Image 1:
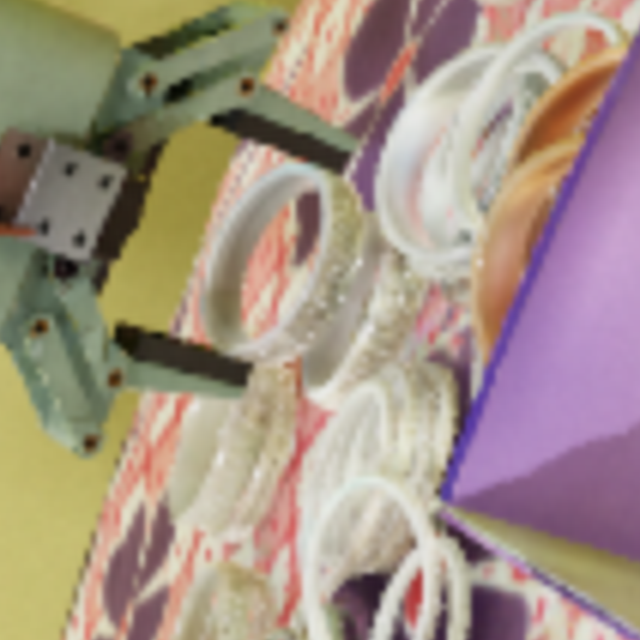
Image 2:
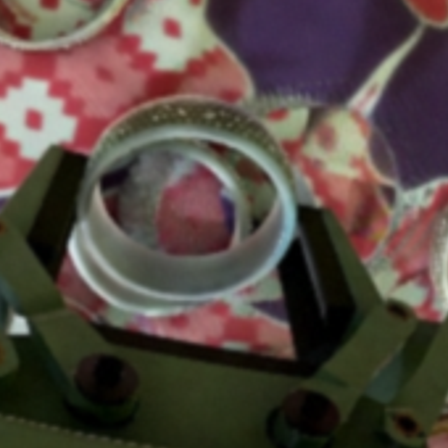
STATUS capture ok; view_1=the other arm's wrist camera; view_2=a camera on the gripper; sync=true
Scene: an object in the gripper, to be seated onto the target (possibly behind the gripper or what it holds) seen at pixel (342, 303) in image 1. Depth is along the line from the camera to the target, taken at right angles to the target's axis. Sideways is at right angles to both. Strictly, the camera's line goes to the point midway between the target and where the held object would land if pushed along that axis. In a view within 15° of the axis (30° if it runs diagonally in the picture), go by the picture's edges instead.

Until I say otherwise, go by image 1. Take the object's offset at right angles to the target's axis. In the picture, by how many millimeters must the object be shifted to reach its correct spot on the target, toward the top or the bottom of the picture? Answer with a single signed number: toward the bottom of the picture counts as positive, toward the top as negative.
+7.1 mm
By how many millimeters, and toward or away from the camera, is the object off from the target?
20.1 mm away from the camera.
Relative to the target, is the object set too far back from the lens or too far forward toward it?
Too far back from the lens, 20.1 mm.
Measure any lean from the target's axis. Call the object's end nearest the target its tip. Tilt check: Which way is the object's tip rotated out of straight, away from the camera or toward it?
The tip is rotated 23° away from the camera.
